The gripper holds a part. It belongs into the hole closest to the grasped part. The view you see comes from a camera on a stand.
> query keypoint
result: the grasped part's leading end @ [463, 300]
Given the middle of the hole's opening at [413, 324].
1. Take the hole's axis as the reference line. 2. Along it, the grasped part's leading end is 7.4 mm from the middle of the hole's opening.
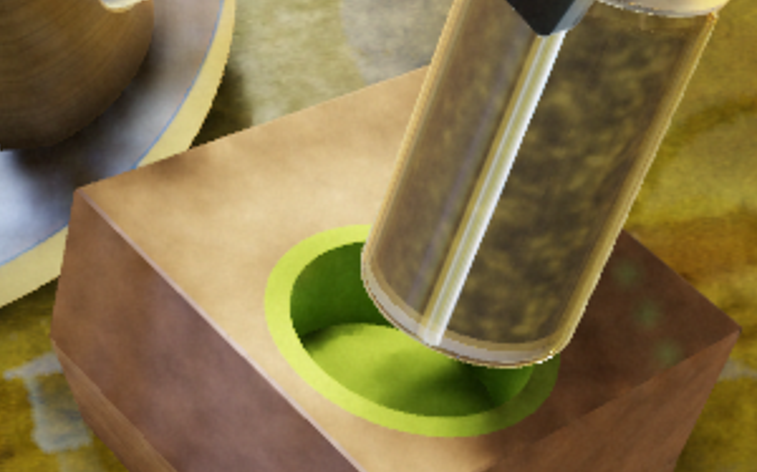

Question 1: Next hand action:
Tilt the part's tail end 6 degrees toward the viewer, pivoting on its leading end. Shift the part 7.6 mm to the left and 3.2 mm toward the viewer. Then push it straight in.
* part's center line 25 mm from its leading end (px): [506, 197]
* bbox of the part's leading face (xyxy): [359, 233, 566, 372]
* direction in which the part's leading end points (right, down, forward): [-0.29, 0.77, 0.57]
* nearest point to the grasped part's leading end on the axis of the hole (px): [423, 297]
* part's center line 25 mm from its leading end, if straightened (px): [499, 202]
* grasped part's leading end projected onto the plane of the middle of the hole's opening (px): [453, 328]
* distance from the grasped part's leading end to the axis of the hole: 8.2 mm
